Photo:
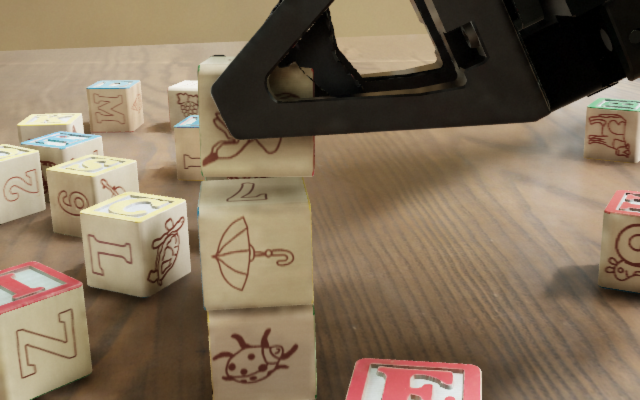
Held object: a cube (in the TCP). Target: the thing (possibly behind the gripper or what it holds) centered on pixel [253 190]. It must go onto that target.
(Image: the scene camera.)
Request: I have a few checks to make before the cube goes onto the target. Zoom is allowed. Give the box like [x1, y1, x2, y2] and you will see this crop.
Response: [170, 70, 400, 300]
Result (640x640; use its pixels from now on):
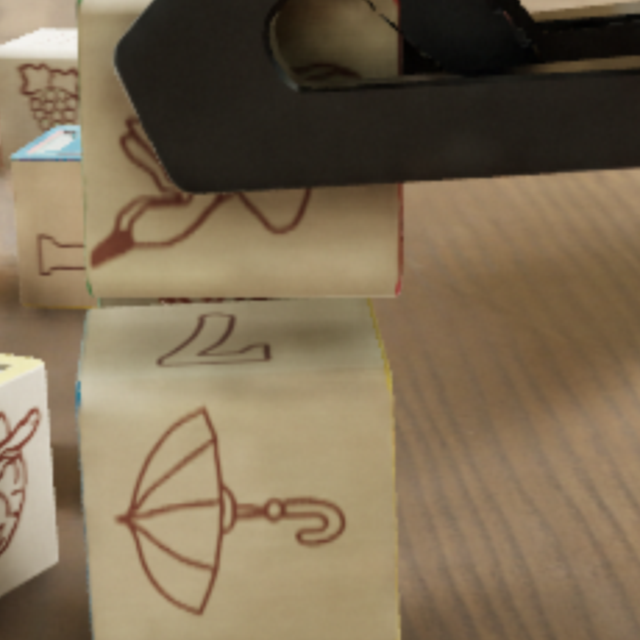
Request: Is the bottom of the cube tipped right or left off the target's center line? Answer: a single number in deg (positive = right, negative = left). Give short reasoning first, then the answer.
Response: Bottom at (253, 271)
10 mm back along its center line: (252, 172)
If it were straight, that would be at (249, 174)
The difference has a component of 2.6 px right
At about 10.06 px/mm, that's 2.6 / 10.06 = 0.3 mm
Its back end leans asin(0.3 / 10) = 2° that way, so its bottom points left
Final answer: -2
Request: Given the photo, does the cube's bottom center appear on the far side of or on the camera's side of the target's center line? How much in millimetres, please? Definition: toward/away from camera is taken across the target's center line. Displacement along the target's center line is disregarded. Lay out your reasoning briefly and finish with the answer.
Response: Bottom at (253, 271), target at (231, 335)
Gap along the axis ≈ 6.6 mm
Pushed straight on, it lands at (256, 334)
Its miss has a component of 0.8 px away from the camera
Scale that way ≈ 2.82 px/mm
Offset = 0.8 / 2.82 = 0.3 mm
Final answer: Far side, 0.3 mm
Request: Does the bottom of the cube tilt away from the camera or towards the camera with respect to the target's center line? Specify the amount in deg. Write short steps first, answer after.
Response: Bottom at (253, 271)
10 mm back along its center line: (252, 172)
If it were straight, that would be at (249, 174)
The difference has a component of 1.4 px away from the camera
At about 2.24 px/mm, that's 1.4 / 2.24 = 0.6 mm
Its back end leans asin(0.6 / 10) = 3° that way, so its bottom points towards the camera
Final answer: Towards, 3°
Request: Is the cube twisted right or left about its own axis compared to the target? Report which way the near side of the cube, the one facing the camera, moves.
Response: Left
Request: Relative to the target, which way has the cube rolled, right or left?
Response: Left
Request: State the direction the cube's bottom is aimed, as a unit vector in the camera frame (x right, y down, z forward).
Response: [0.00, 0.97, 0.24]
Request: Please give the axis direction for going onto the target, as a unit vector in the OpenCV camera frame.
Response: [0.02, 0.95, 0.30]
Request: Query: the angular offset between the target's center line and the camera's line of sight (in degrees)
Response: 73°
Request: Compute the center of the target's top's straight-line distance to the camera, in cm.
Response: 24.8 cm
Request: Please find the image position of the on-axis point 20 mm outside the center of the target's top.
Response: (222, 142)
